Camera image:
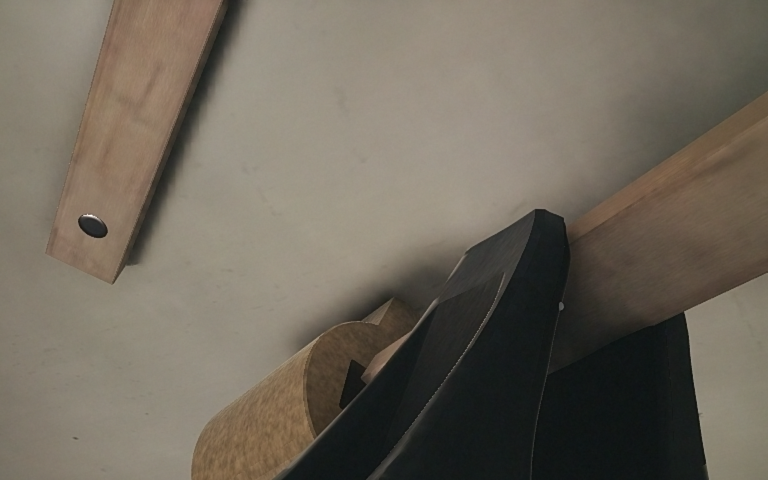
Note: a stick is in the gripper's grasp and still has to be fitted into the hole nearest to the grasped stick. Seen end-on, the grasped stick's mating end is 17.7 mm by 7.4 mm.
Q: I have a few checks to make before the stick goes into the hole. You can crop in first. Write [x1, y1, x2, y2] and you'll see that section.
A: [300, 250, 530, 480]
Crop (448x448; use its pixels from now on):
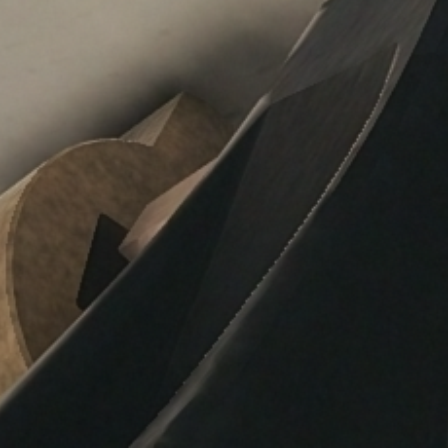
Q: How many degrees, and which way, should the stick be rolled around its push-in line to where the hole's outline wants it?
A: 13° counterclockwise.
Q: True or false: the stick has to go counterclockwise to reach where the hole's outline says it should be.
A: True.
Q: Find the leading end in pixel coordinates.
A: x=191, y=280
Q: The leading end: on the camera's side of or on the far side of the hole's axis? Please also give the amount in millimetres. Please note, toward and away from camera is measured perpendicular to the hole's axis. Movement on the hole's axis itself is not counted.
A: 0.5 mm to the far side
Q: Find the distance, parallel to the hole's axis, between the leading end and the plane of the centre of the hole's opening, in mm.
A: 4.6 mm
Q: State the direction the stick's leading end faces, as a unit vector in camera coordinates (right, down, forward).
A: [-0.50, 0.45, 0.74]
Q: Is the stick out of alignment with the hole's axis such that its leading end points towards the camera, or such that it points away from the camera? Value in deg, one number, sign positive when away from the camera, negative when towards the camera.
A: 12
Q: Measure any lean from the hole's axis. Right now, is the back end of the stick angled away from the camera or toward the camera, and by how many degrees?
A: Toward the camera, 12 degrees
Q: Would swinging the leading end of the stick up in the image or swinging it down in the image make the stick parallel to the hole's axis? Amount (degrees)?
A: 1° down
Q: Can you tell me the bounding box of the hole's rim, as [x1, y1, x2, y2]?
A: [74, 210, 255, 414]
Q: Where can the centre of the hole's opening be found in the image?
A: x=170, y=311
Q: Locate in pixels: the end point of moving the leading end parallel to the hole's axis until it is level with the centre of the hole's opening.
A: x=165, y=296
